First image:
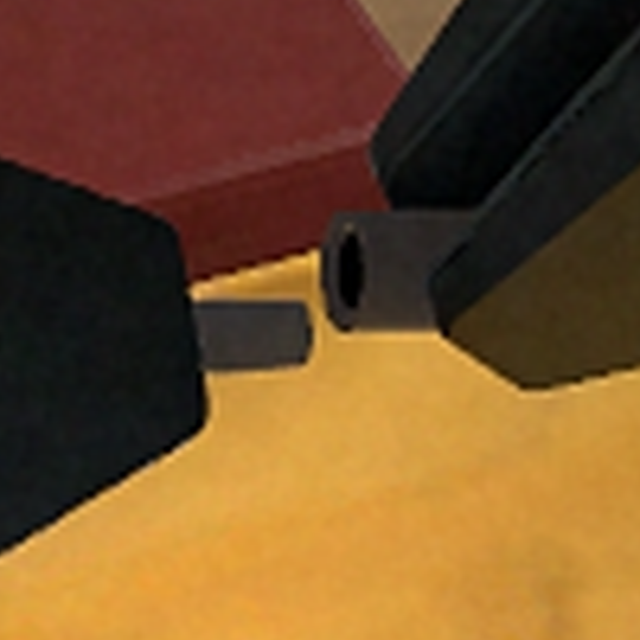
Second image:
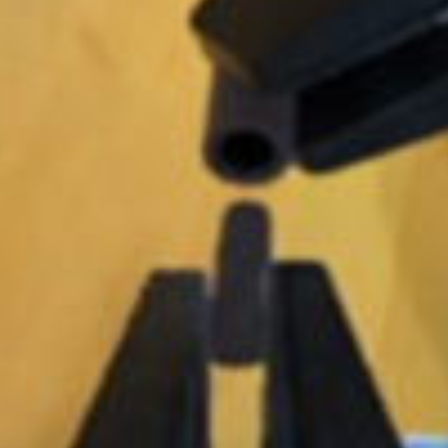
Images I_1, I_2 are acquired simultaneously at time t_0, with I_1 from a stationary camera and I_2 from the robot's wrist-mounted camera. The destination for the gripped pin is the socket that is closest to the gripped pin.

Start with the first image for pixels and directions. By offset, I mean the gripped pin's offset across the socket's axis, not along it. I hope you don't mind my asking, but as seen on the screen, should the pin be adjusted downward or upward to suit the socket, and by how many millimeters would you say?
Upward, 4 mm

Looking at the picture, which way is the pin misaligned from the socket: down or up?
Down

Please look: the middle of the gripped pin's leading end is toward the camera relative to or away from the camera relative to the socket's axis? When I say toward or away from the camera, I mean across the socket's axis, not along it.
toward

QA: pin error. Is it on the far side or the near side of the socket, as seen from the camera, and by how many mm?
Near side, 1 mm

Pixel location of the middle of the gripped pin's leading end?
(300, 333)

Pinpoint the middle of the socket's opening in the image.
(343, 271)

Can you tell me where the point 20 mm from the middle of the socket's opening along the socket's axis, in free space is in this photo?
(66, 275)

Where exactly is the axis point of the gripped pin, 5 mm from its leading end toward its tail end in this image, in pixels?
(232, 336)

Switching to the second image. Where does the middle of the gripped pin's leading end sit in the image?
(247, 216)

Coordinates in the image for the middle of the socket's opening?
(246, 155)

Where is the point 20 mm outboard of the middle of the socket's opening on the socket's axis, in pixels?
(232, 314)

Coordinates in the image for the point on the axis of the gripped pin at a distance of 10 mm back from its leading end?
(239, 294)

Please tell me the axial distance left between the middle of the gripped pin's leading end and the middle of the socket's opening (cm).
0.4 cm

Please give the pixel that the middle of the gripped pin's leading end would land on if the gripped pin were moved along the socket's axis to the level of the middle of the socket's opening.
(249, 188)

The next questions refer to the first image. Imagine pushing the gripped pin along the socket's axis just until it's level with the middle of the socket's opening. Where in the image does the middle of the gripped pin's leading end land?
(352, 332)

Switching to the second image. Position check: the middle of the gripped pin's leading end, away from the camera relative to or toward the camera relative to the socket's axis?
away

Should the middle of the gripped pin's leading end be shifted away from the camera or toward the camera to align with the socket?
toward
